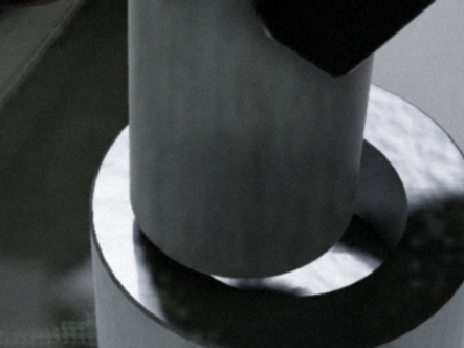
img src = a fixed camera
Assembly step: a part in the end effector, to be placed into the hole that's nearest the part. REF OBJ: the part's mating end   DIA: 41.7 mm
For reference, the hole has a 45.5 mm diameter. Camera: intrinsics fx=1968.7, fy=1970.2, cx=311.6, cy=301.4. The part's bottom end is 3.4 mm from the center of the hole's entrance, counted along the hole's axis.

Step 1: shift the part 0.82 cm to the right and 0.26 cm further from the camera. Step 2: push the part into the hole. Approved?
Yes. It's already straight, so go ahead.
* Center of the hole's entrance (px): [286, 202]
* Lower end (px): [242, 199]
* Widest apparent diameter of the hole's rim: 243 px
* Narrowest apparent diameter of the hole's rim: 180 px
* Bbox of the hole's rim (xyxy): [165, 116, 407, 296]
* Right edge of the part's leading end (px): [352, 204]
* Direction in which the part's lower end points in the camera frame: [-0.06, 0.62, 0.78]
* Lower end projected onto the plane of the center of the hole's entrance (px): [242, 211]
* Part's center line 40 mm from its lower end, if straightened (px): [246, 41]
